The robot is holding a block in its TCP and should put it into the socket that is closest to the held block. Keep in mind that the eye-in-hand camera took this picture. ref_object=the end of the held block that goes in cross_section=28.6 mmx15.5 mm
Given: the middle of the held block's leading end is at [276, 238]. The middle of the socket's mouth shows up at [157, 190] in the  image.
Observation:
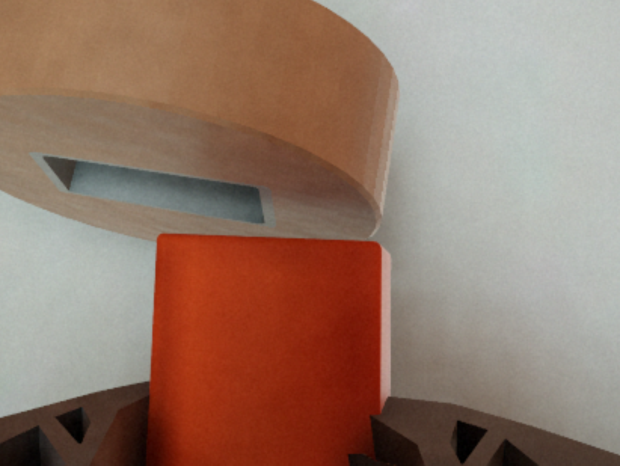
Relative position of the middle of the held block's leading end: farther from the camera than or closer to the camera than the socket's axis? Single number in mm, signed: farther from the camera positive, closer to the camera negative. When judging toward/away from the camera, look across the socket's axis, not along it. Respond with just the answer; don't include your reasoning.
-9

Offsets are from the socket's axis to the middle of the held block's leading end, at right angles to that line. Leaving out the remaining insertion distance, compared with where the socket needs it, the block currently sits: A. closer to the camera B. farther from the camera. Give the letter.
A

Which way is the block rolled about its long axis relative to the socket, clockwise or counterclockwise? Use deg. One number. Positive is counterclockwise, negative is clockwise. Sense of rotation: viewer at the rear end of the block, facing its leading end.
8

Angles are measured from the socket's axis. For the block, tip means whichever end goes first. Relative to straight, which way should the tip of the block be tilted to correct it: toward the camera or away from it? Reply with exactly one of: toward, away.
away

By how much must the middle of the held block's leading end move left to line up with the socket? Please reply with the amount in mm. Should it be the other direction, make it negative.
17

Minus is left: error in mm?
17 mm

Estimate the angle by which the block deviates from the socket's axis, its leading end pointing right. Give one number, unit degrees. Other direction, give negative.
-9

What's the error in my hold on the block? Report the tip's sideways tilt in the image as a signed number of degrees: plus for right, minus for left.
-9°
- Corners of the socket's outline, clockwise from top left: [39, 153], [258, 187], [265, 224], [70, 193]
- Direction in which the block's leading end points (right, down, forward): [0.04, -0.98, 0.17]
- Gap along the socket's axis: 6 mm
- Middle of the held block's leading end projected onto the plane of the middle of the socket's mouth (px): [284, 196]
